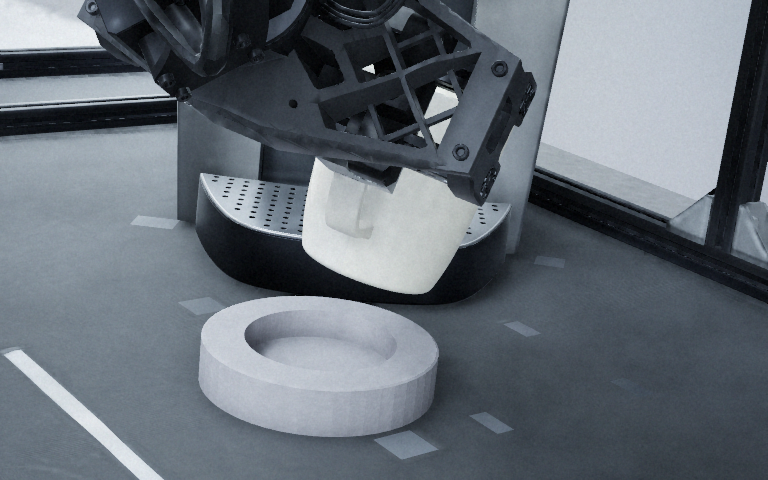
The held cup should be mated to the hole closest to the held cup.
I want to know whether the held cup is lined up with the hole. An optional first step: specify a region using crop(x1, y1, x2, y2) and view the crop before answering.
crop(110, 50, 540, 480)
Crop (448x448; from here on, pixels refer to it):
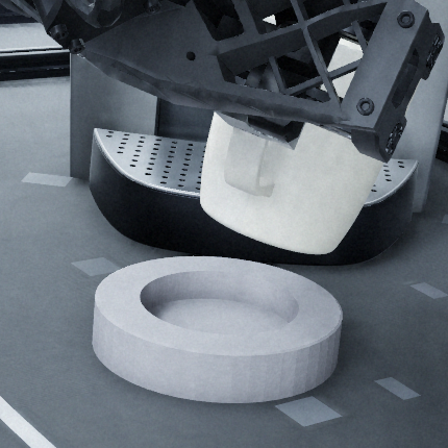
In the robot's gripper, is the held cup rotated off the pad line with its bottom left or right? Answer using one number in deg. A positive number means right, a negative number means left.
0
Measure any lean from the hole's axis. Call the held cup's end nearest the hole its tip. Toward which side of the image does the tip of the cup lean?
Left
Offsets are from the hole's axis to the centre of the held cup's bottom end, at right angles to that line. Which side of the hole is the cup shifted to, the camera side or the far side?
The camera side, 10.1 mm.
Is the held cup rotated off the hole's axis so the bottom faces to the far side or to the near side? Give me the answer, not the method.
near side
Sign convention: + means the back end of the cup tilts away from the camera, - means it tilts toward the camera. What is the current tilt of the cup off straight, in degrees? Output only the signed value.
+7
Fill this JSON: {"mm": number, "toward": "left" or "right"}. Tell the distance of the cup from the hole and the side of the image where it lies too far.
{"mm": 17.0, "toward": "right"}
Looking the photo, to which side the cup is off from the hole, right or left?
Right
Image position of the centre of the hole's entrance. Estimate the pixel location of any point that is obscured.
[219, 301]
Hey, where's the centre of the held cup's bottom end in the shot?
[266, 228]
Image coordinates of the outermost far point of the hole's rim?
[223, 271]
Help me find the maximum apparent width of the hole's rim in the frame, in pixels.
159
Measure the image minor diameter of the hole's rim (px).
62
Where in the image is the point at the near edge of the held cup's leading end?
[267, 245]
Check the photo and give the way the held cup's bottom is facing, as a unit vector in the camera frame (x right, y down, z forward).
[-0.33, 0.92, 0.19]
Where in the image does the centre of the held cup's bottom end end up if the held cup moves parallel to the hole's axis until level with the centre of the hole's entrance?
[257, 313]
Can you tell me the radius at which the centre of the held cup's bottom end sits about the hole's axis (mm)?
19.8
